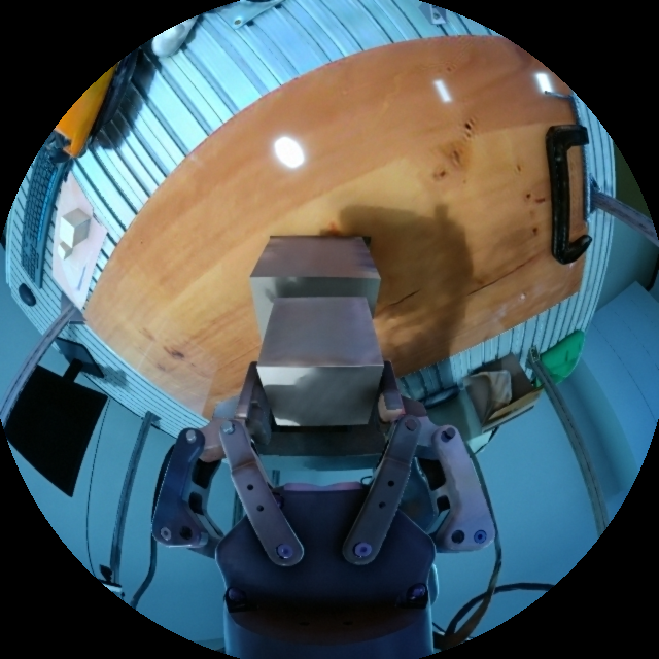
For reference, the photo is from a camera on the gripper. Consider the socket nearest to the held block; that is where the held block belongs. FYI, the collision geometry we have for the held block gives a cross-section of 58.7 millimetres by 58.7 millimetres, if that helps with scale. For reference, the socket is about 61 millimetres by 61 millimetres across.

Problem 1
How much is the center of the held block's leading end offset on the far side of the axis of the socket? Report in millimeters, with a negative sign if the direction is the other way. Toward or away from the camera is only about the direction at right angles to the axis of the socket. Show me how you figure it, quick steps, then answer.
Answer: Leading end at (321, 389), socket at (311, 398)
Gap along the axis ≈ 22.5 mm
Pushed straight in, it lands at (322, 405)
Its miss has a component of 7.3 px toward the camera
Scale that way ≈ 1.06 px/mm
Offset = 7.3 / 1.06 = 6.9 mm
=> -6.9
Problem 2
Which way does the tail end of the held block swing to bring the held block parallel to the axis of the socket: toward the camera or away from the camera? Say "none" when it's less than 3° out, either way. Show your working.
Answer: If it were straight, the held block would be seen about 34° from end-on
It's seen about 35° from end-on
Its tail end leans 35 - 34 = 1° away from the camera, so its leading end points toward the camera
=> none
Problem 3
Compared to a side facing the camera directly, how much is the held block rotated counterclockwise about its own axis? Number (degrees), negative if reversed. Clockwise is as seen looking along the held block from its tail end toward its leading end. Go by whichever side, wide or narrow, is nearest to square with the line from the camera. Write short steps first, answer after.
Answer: Across its leading end, its midline runs from (281, 389) to (362, 388)
Square to the camera, that would run from (281, 390) to (362, 387)
So it's rolled about 1° clockwise
=> -1
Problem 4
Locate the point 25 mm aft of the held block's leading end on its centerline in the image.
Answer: (321, 366)
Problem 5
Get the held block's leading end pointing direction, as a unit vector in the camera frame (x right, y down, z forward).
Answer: [-0.01, 0.77, 0.64]
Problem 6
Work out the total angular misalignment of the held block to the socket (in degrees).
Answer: 2
